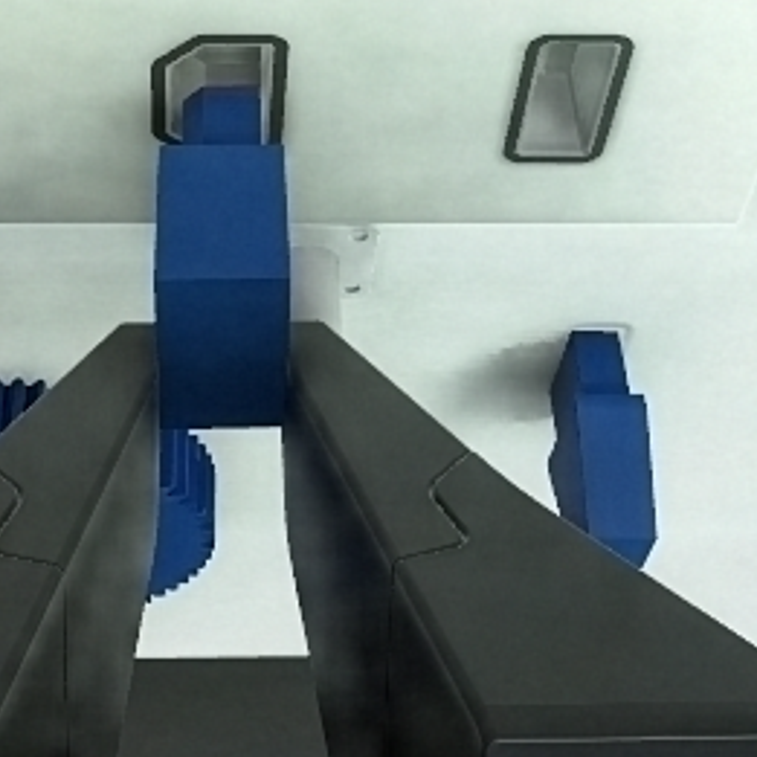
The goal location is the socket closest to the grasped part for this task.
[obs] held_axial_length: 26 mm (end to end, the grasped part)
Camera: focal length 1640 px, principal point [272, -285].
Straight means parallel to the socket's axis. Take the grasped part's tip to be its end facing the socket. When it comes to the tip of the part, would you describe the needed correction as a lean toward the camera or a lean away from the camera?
Toward
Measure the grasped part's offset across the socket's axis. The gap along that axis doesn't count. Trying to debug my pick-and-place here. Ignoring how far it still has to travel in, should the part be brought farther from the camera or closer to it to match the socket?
Closer
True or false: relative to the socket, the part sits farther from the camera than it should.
True
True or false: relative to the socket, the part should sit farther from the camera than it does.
False
